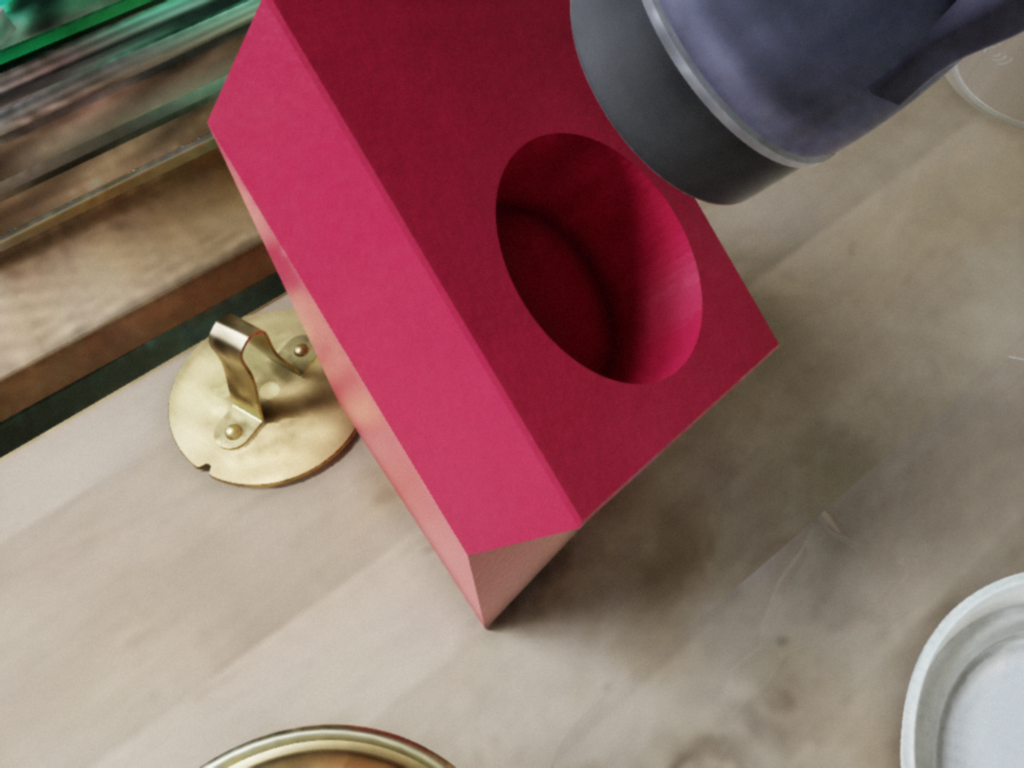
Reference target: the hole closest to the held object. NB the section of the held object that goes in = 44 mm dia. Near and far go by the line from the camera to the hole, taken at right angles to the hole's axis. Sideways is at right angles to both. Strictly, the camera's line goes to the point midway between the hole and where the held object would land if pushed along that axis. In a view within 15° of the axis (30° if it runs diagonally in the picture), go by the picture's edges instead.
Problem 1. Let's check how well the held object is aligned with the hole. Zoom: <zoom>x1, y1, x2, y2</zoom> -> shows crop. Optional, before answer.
<zoom>250, 0, 790, 540</zoom>
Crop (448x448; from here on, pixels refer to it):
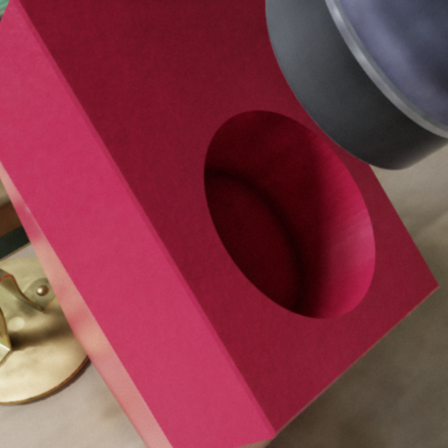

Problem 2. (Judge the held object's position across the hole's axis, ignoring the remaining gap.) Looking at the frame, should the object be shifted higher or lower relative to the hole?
Lower

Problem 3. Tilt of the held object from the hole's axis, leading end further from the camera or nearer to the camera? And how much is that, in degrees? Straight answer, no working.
1° nearer

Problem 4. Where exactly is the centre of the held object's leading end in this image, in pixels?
(352, 66)

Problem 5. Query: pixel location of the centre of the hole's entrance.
(298, 210)

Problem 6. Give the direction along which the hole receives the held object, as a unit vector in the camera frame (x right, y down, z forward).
[-0.57, 0.30, 0.77]

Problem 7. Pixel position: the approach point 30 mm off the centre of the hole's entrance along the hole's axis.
(412, 136)

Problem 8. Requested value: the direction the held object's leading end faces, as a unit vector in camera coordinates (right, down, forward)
[-0.58, 0.30, 0.76]

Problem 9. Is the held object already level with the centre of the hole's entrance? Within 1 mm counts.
no

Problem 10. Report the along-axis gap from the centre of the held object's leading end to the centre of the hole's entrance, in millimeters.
25.1

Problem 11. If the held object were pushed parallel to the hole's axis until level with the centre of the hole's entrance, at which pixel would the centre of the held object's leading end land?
(266, 138)

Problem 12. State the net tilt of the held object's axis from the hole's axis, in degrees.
1
